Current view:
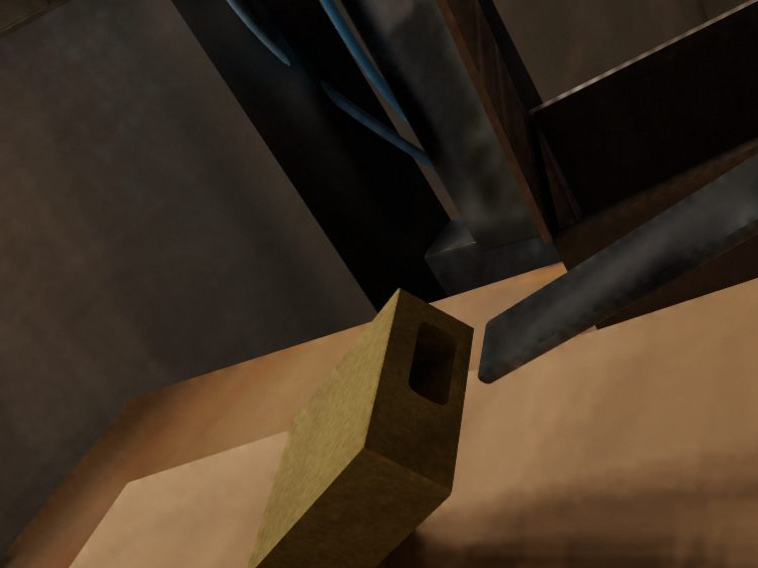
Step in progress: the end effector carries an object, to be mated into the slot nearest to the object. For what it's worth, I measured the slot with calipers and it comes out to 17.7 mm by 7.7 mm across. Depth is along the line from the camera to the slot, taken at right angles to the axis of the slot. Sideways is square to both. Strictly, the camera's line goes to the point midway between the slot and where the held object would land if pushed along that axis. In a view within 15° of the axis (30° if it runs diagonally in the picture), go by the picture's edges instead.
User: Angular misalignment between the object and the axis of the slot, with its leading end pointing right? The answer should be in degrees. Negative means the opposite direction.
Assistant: -12

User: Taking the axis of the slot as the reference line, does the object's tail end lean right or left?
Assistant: Right

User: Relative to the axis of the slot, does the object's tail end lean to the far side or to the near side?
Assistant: Near side

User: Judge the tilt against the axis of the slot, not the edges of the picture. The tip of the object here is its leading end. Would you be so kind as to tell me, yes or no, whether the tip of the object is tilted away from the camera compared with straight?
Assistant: Yes

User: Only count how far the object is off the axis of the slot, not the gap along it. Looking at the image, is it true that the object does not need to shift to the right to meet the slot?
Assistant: Yes

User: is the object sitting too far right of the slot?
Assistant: yes

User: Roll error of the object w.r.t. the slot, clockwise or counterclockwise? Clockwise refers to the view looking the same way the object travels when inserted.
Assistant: Counterclockwise

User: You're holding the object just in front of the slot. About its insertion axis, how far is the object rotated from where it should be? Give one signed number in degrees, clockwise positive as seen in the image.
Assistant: -4°

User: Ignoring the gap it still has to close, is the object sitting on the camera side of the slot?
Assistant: No

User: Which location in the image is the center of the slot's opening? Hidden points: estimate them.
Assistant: [433, 362]

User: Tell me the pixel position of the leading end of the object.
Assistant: [485, 353]

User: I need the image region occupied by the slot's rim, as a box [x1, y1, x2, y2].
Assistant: [408, 322, 456, 405]

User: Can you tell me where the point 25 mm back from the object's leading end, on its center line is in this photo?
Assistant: [587, 293]

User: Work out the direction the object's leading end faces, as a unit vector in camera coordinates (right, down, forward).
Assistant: [-0.61, 0.42, 0.67]

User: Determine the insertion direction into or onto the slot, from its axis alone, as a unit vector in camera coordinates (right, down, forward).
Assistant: [-0.51, 0.61, 0.60]

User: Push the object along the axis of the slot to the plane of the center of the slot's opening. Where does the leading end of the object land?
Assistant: [477, 362]
